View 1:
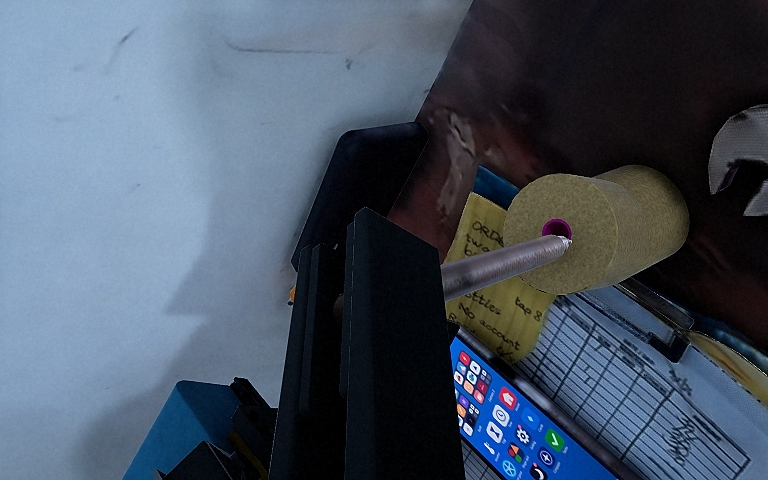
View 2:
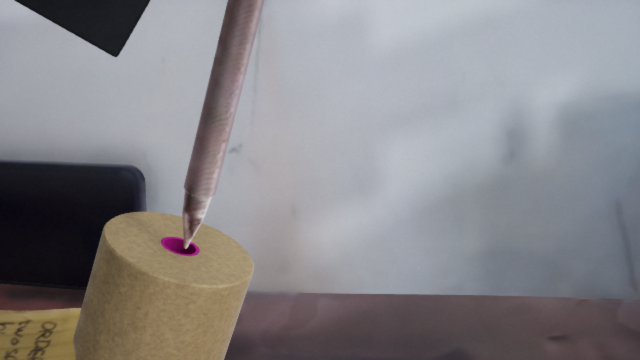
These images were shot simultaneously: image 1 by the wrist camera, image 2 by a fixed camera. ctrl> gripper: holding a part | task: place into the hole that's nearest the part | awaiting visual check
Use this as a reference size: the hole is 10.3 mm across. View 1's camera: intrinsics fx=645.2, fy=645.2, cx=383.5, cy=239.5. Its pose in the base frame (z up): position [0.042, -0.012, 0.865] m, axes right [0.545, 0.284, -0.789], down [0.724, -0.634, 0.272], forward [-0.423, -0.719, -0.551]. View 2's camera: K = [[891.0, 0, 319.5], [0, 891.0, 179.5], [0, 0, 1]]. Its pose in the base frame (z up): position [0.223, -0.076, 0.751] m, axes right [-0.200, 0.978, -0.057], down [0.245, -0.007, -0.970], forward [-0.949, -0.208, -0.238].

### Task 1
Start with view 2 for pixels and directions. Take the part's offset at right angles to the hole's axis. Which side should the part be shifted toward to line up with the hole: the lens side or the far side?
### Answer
the far side
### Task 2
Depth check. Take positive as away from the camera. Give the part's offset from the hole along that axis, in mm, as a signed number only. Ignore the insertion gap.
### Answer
-8
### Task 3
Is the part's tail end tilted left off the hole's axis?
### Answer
Yes
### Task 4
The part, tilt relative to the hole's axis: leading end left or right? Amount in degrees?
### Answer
3 degrees right
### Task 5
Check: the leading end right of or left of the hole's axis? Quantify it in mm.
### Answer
2 mm right
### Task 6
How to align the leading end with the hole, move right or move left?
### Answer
Left
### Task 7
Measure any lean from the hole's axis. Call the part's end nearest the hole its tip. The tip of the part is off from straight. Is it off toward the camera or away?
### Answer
away
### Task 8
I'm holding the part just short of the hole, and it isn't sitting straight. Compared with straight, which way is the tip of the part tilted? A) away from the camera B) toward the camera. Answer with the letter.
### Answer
A
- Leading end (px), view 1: (570, 241)
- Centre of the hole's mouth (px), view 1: (556, 234)
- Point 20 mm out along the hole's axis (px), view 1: (534, 234)
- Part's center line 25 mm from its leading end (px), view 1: (547, 249)
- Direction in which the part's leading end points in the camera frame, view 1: [0.57, -0.11, 0.81]
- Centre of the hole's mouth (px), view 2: (180, 246)
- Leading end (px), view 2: (185, 247)
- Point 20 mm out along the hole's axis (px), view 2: (197, 190)
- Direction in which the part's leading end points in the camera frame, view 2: [-0.27, 0.88, 0.40]
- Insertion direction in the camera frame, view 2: [-0.31, 0.90, 0.30]
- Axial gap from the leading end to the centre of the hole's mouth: 3 mm
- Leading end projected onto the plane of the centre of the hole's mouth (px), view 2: (182, 257)
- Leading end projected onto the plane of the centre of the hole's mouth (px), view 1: (574, 241)
